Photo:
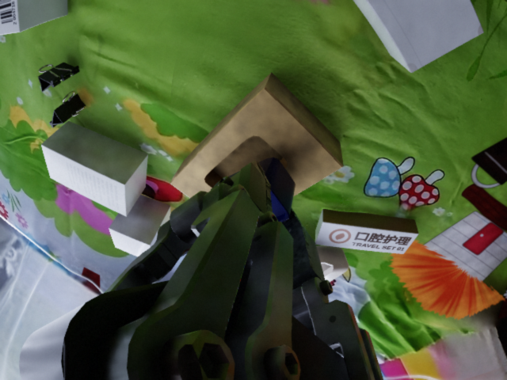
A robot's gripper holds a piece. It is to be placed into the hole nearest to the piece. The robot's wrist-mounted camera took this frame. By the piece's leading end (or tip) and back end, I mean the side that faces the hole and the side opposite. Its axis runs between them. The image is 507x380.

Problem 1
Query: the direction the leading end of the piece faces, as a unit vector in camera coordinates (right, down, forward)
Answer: [0.29, -0.62, 0.73]
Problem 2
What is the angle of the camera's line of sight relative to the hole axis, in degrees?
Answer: 41.6
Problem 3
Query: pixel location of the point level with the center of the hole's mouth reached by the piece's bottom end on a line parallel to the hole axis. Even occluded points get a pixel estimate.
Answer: (255, 180)
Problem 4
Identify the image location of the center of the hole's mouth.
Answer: (242, 172)
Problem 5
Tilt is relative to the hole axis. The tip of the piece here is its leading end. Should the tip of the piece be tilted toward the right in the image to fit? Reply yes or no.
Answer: no
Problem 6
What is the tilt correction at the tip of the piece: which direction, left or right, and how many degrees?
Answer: Left, 6.9°
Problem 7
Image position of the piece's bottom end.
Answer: (253, 184)
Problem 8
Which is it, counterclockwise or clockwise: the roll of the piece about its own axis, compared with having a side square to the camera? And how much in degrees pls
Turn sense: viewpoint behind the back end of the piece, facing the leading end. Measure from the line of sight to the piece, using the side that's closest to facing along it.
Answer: 33.4 deg clockwise
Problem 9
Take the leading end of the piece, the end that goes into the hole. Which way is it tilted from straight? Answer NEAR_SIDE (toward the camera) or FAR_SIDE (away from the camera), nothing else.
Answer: FAR_SIDE
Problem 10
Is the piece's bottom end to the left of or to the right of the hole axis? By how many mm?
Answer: 7.9 mm right
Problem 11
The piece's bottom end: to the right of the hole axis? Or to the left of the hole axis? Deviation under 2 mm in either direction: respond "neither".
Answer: right
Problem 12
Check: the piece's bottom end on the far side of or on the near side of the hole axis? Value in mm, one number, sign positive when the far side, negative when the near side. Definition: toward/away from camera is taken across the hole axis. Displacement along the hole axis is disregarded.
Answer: 3.0
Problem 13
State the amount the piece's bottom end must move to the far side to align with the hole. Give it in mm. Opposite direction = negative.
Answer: -3.0
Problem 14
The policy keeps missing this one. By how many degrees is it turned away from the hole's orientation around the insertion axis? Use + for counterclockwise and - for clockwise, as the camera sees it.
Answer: -10.3°
